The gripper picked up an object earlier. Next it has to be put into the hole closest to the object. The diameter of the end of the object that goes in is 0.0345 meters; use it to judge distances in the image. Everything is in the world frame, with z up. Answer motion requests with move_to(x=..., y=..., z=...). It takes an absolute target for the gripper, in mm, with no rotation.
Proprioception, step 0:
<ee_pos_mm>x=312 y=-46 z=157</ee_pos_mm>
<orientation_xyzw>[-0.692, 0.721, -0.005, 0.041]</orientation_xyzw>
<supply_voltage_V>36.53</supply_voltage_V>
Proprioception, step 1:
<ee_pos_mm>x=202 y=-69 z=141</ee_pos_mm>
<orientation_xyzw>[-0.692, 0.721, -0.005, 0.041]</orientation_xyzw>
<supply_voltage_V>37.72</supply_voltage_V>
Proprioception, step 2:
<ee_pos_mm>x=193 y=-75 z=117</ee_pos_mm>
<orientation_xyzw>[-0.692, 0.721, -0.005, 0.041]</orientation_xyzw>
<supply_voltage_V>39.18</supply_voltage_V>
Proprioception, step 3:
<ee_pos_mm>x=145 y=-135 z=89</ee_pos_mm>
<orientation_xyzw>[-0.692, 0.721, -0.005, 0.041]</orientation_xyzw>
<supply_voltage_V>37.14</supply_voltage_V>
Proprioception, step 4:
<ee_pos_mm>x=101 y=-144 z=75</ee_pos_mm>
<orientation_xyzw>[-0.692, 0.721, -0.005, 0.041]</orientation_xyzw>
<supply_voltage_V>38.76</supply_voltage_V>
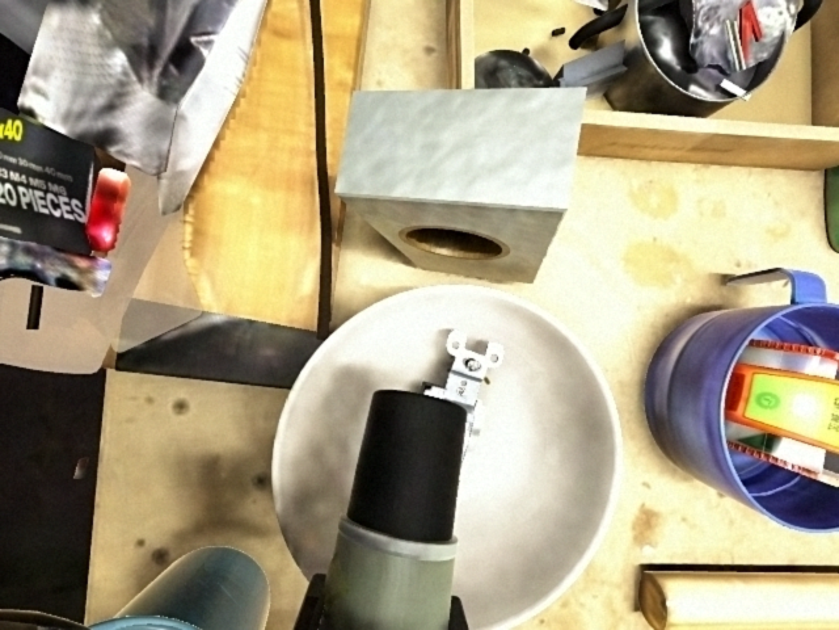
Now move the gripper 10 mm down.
move_to(x=101, y=-144, z=65)
